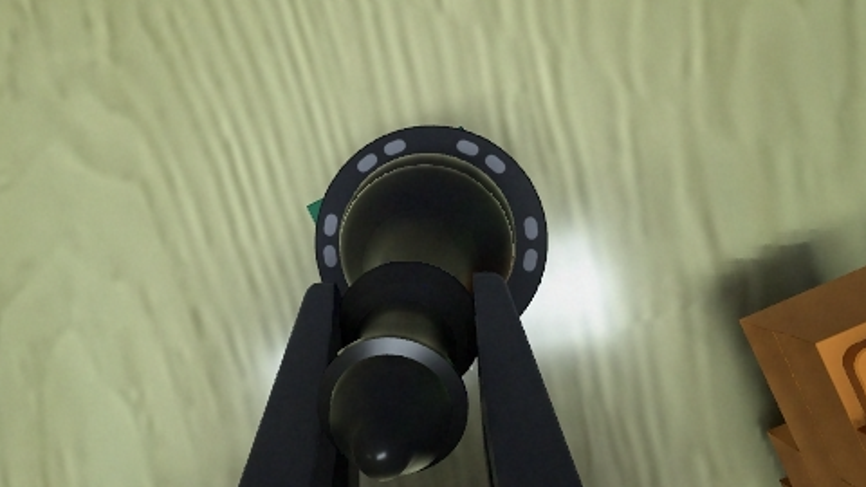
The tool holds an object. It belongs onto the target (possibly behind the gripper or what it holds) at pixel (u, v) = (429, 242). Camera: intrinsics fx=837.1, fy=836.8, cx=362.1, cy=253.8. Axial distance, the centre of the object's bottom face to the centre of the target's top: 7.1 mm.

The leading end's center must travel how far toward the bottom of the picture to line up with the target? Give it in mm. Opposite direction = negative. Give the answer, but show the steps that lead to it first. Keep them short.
Leading end at (428,237), target at (429,242)
Gap along the axis ≈ 7.1 mm
Pushed straight on, it lands at (429,236)
Its miss has a component of 5.4 px toward the top of the picture
Scale that way ≈ 5.86 px/mm
Offset = 5.4 / 5.86 = 0.9 mm
Final answer: 0.9
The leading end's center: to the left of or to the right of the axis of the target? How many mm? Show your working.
Leading end at (428,237), target at (429,242)
Gap along the axis ≈ 7.1 mm
Pushed straight on, it lands at (429,236)
Its miss has a component of 0.5 px left
Scale that way ≈ 5.87 px/mm
Offset = 0.5 / 5.87 = 0.1 mm
Final answer: 0.1 mm left
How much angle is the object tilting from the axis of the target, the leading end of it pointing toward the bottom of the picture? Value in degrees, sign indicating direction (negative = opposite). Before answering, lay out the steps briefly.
Leading end at (428,237)
50 mm back along its center line: (399,372)
If it were straight, that would be at (416,243)
The difference has a component of 131.0 px toward the bottom of the picture
At about 9.55 px/mm, that's 131.0 / 9.55 = 13.7 mm
Its back end leans asin(13.7 / 50) = 16° that way, so its leading end points toward the top of the picture
Final answer: -16
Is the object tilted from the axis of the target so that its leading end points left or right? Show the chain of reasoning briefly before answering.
Leading end at (428,237)
50 mm back along its center line: (399,372)
If it were straight, that would be at (416,243)
The difference has a component of 18.2 px left
At about 9.58 px/mm, that's 18.2 / 9.58 = 1.9 mm
Its back end leans asin(1.9 / 50) = 2° that way, so its leading end points right
Final answer: right
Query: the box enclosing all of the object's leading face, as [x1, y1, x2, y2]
[343, 152, 514, 316]
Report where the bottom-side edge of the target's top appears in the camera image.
(429,359)
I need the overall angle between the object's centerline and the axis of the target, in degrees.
16
